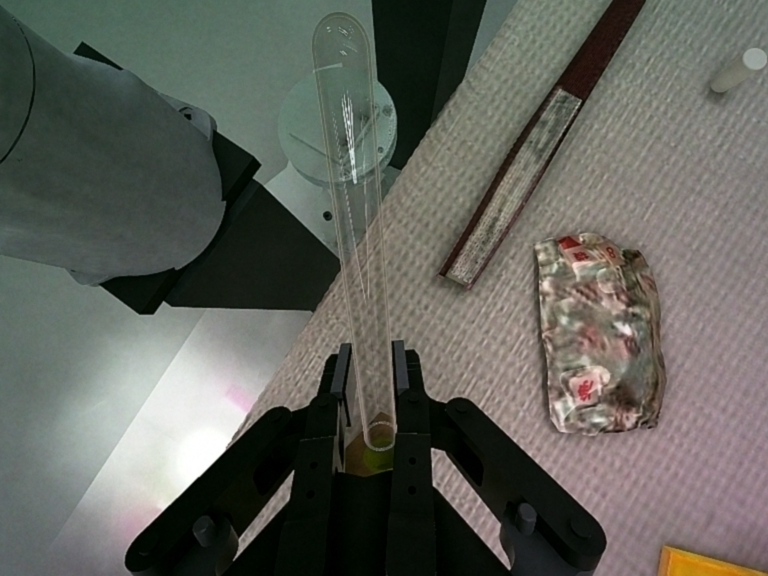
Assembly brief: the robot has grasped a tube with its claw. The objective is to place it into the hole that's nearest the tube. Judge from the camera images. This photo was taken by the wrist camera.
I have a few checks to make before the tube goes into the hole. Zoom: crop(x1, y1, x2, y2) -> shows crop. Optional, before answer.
crop(280, 330, 480, 530)
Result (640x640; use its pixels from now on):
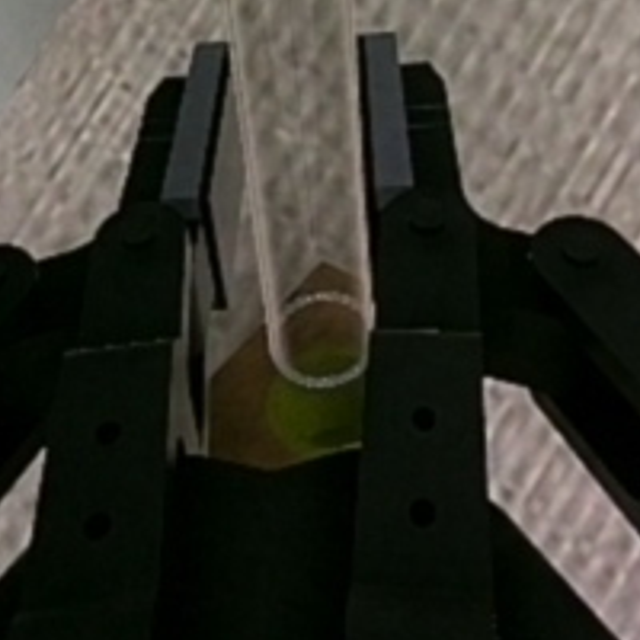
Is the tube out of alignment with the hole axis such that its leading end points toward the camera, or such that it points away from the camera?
Away
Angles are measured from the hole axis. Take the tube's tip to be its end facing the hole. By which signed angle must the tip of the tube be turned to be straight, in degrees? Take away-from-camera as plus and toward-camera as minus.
-4°
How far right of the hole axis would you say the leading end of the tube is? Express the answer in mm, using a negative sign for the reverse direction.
-0.8
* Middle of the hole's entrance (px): (334, 399)
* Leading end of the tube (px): (323, 339)
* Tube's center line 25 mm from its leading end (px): (313, 243)
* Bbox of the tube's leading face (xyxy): [269, 295, 377, 388]
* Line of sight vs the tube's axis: 39°
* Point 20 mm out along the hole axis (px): (325, 322)
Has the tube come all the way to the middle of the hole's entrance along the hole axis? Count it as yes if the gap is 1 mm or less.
No
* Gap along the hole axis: 17.9 mm
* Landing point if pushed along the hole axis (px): (330, 408)
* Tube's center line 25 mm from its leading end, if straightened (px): (312, 235)
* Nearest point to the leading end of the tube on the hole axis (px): (326, 331)
